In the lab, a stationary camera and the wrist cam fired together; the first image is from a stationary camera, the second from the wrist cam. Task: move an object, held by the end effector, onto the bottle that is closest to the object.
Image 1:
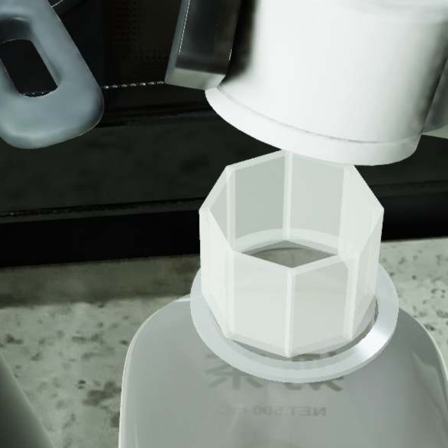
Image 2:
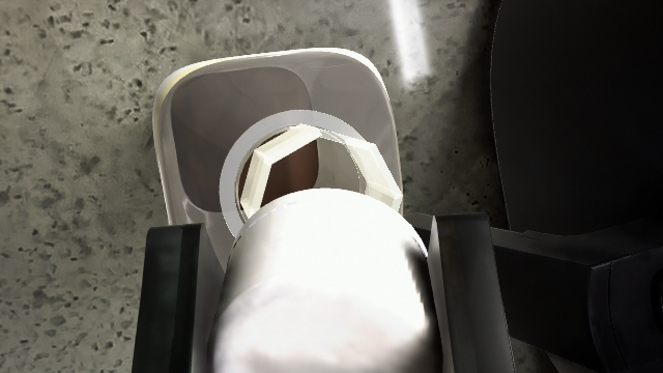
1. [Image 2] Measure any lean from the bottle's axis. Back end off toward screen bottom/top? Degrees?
Toward screen bottom, 19°
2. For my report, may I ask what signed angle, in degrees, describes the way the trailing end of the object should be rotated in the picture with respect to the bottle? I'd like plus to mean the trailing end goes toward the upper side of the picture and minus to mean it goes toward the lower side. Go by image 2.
+19°
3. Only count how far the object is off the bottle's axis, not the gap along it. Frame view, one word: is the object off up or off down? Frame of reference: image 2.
down
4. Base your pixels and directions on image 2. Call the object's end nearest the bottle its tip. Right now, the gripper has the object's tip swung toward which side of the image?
Right
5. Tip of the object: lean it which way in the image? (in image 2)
Left
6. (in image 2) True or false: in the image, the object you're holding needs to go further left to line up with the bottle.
False
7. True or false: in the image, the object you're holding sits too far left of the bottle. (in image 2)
True
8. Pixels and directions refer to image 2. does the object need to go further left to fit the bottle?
no
